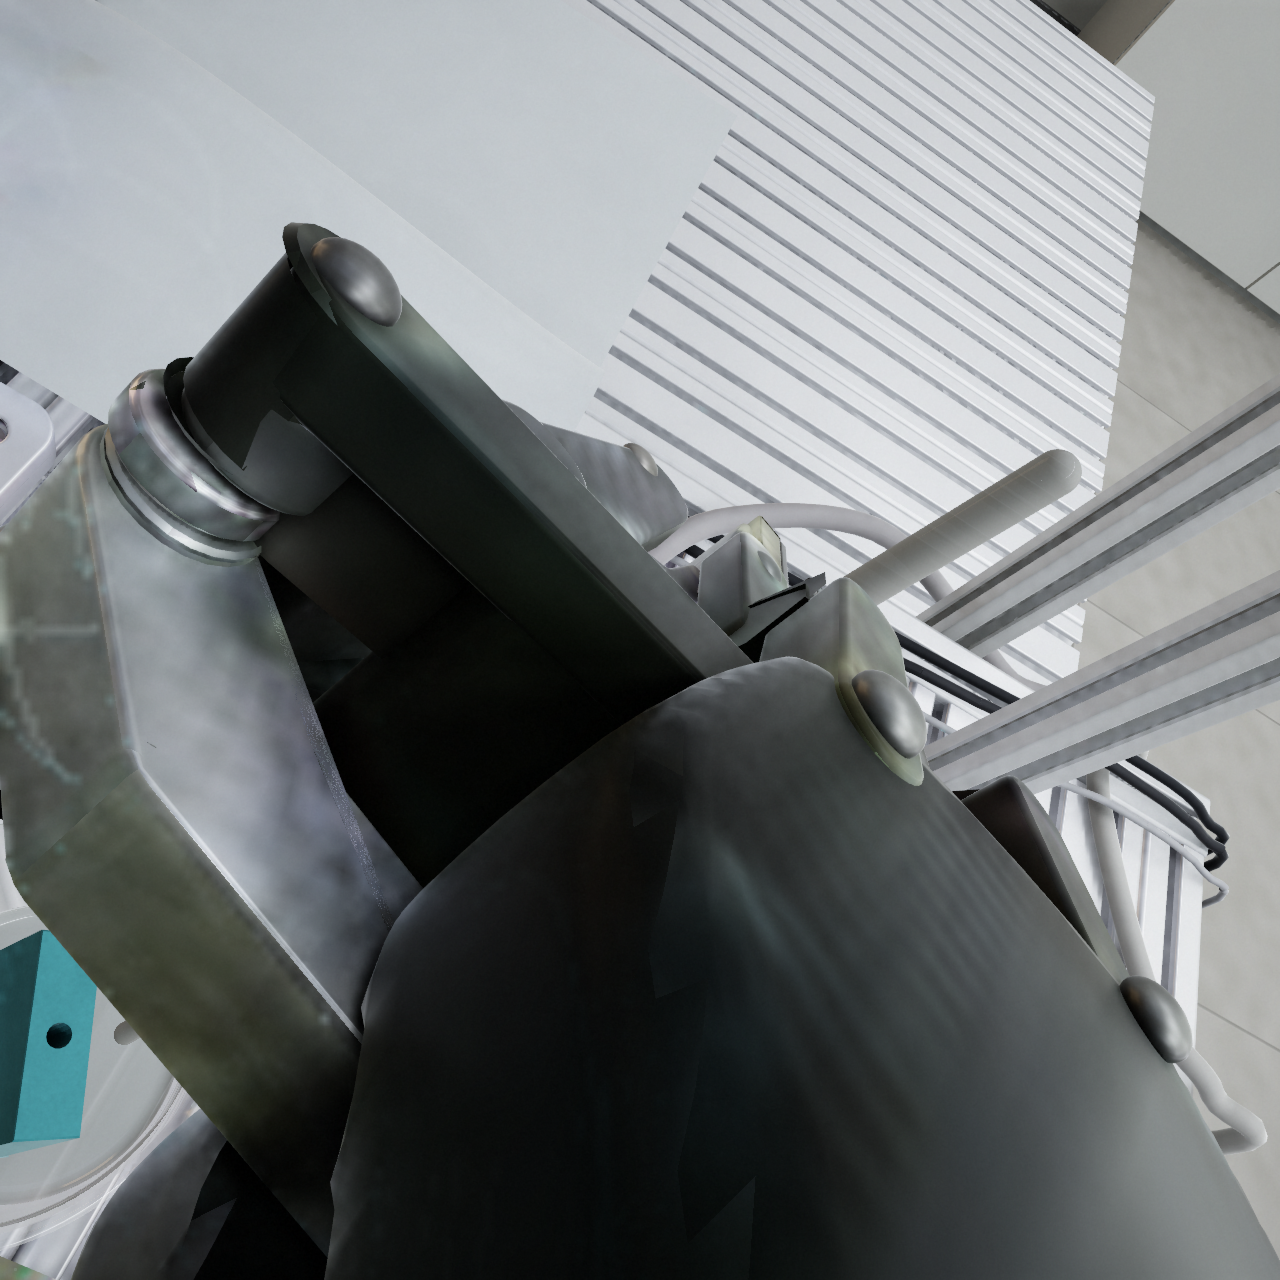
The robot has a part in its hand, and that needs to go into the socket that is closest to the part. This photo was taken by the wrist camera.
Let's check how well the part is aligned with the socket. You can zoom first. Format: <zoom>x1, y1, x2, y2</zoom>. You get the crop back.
<zoom>0, 960, 140, 1100</zoom>
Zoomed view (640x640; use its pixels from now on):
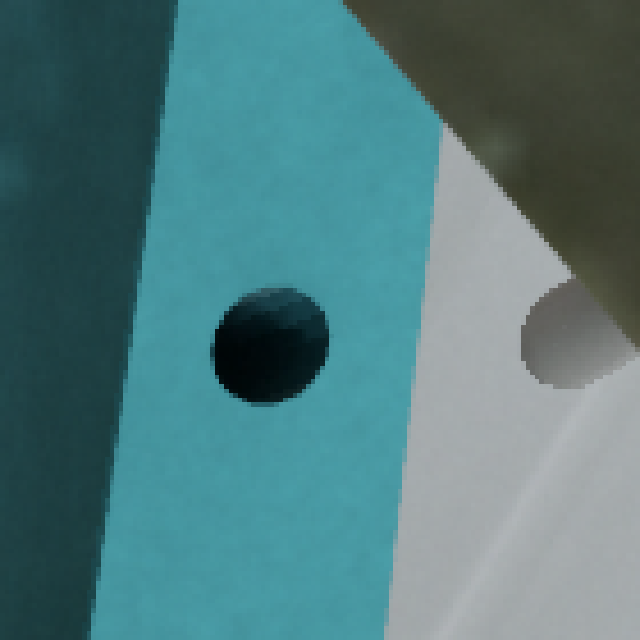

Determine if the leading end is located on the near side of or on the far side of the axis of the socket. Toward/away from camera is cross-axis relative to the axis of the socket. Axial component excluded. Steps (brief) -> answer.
Leading end at [554, 347], socket at [271, 345]
Gap along the axis ≈ 22.8 mm
Pushed straight in, it lands at [354, 415]
Its miss has a component of 65.6 px to the far side
Scale that way ≈ 19.47 px/mm
Offset = 65.6 / 19.47 = 3.4 mm
=> far side

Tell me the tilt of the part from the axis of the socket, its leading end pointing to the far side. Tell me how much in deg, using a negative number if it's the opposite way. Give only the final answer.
2
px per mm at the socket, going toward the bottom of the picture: 18.5
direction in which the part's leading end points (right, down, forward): [-0.70, 0.47, 0.54]
